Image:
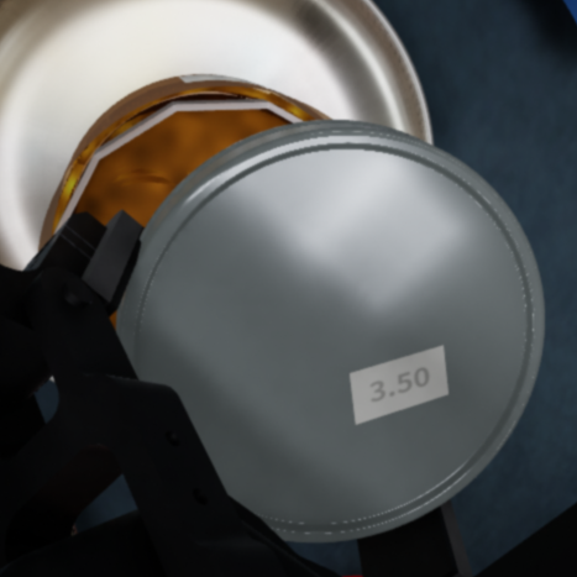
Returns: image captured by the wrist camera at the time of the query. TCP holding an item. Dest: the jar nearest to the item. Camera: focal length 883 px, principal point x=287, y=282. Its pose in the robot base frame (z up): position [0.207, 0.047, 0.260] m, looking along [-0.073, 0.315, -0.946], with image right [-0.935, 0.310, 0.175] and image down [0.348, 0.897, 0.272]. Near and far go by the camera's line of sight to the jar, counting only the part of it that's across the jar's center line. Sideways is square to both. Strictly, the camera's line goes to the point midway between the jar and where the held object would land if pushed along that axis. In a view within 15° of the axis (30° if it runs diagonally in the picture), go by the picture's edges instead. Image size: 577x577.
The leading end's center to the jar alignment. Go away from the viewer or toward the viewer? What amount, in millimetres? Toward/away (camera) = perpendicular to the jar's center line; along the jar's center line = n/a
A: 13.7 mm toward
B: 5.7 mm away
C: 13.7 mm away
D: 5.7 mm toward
A
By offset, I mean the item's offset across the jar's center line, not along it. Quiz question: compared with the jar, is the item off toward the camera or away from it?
Away from it
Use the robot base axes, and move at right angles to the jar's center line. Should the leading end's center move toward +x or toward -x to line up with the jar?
+x
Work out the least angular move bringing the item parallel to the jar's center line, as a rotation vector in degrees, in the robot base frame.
[0, 0, 0]
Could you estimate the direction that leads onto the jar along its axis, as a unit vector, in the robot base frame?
[0.00, 0.00, -1.00]
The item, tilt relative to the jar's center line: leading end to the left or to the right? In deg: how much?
0°
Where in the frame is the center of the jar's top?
x=228, y=275
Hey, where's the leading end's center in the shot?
x=326, y=328
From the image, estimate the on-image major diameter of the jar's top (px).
345
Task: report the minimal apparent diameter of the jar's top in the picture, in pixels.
327
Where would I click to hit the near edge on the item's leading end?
x=228, y=146
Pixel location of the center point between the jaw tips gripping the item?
x=260, y=363
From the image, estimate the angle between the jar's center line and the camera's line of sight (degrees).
17
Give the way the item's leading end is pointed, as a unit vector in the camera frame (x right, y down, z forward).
[-0.18, -0.26, 0.95]
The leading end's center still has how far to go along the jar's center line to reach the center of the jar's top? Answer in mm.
22.2 mm
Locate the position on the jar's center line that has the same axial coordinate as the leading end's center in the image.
x=240, y=304
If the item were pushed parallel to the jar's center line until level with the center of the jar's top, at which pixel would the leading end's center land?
x=305, y=297
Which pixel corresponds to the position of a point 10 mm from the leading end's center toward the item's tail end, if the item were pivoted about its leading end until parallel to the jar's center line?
x=337, y=345
